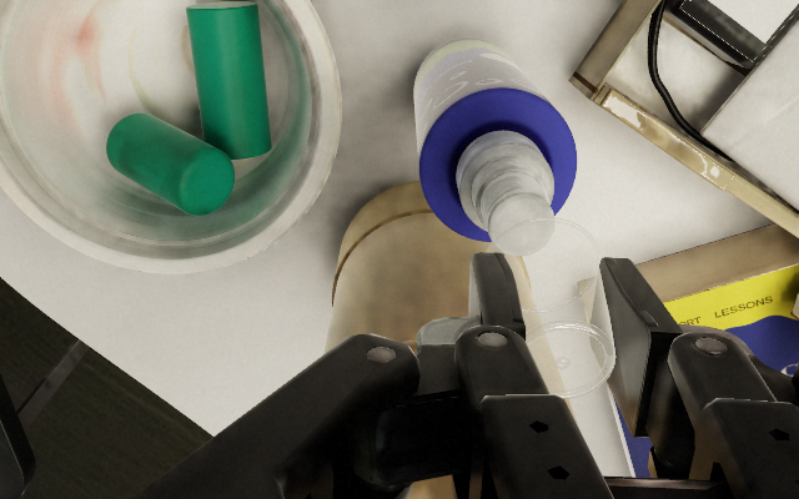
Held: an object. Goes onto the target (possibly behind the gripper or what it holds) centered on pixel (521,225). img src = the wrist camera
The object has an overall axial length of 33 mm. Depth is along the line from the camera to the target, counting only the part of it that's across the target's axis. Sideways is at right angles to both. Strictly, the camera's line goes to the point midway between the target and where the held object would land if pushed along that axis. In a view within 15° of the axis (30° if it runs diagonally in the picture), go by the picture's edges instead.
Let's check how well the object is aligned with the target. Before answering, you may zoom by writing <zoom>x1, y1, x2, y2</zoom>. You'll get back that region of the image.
<zoom>400, 170, 680, 450</zoom>
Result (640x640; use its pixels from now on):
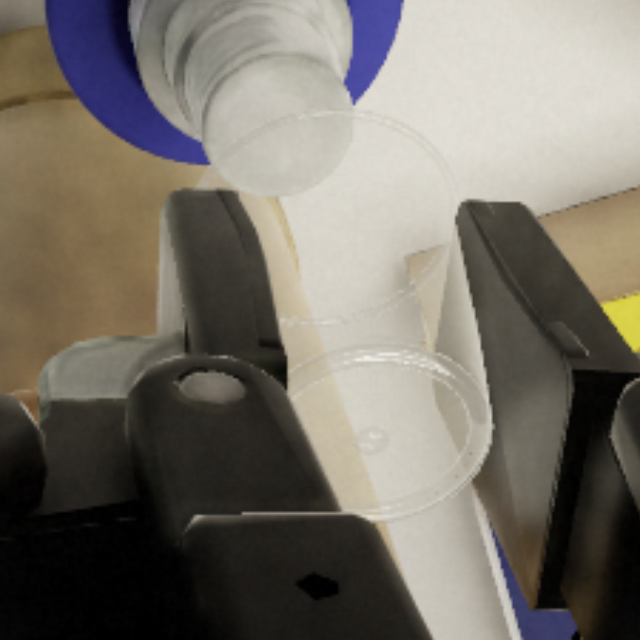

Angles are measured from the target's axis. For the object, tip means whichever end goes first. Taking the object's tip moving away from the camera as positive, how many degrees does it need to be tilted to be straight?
11.2°

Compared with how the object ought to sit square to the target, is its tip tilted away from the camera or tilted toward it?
Toward it

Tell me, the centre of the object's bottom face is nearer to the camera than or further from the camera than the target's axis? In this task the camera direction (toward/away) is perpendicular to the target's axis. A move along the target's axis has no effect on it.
further

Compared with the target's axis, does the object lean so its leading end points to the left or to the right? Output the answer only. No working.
right

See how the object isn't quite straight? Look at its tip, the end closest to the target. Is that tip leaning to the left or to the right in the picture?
Right
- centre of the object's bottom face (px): (322, 219)
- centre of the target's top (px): (278, 127)
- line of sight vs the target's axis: 22.2 degrees
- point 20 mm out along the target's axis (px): (305, 195)
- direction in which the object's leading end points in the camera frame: [0.02, -0.57, 0.82]
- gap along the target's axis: 20 mm
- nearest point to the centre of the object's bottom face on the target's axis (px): (306, 197)
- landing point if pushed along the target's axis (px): (293, 147)
